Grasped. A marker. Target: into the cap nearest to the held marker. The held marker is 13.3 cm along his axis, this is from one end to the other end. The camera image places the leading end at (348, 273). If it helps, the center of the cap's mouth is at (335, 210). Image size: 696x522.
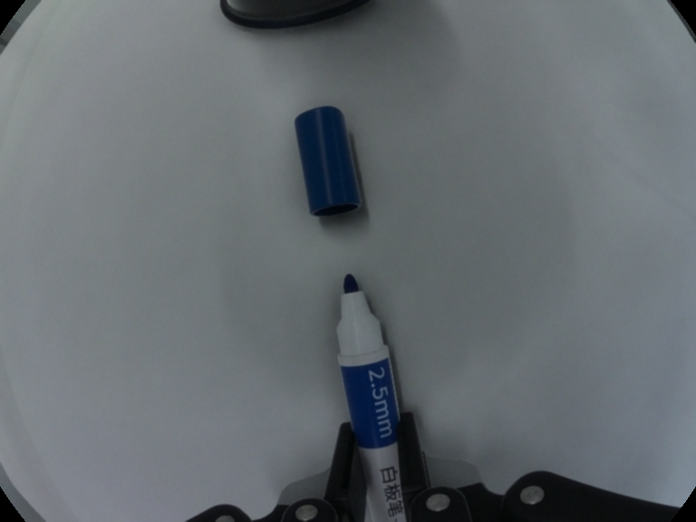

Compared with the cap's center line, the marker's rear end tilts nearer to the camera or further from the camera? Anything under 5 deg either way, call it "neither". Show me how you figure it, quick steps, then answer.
If it were straight, the marker would be seen about 92° from end-on
It's seen about 84° from end-on
Its rear end leans 92 - 84 = 8° nearer to the camera, so its leading end points further from the camera
Answer: Nearer
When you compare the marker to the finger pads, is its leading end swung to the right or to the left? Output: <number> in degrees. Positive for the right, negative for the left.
0
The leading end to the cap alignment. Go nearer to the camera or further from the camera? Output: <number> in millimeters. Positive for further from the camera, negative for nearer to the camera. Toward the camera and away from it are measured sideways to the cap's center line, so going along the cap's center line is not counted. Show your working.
Leading end at (348, 273), cap at (335, 210)
Gap along the axis ≈ 19.8 mm
Pushed straight in, it lands at (337, 211)
Its miss has a component of 1.2 px further from the camera
Scale that way ≈ 0.63 px/mm
Offset = 1.2 / 0.63 = 1.9 mm
Answer: -1.9
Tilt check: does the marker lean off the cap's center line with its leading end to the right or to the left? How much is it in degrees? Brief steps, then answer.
Leading end at (348, 273)
50 mm back along its center line: (376, 425)
If it were straight, that would be at (374, 417)
The difference has a component of 0.0 px to the right
At about 3.03 px/mm, that's 0.0 / 3.03 = 0.0 mm
Its rear end leans asin(0.0 / 50) = 0° that way
Answer: 0 deg
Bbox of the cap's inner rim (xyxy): [314, 204, 357, 215]
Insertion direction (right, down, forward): [-0.18, -0.98, 0.02]
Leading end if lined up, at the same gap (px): (347, 274)
